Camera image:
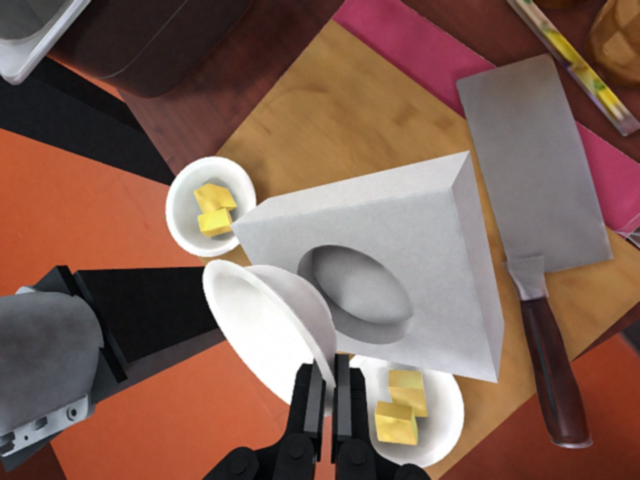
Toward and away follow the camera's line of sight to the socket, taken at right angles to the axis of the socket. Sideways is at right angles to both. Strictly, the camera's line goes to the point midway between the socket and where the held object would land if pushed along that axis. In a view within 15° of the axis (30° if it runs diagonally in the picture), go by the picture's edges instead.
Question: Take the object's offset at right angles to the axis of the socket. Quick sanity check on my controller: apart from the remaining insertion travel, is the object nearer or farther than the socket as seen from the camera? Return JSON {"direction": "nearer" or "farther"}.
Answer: {"direction": "farther"}
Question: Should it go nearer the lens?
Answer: Yes
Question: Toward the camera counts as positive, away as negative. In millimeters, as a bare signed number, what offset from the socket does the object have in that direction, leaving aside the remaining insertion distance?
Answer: -14.0
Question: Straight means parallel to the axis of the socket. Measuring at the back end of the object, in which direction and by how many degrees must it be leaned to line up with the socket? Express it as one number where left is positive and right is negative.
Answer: -8°
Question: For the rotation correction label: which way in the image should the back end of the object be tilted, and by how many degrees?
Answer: Right, 8°
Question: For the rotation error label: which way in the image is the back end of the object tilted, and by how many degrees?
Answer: Left, 8°
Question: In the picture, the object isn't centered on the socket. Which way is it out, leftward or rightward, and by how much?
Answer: Leftward, 19.4 mm
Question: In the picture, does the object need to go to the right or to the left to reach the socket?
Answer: It needs to go to the right.
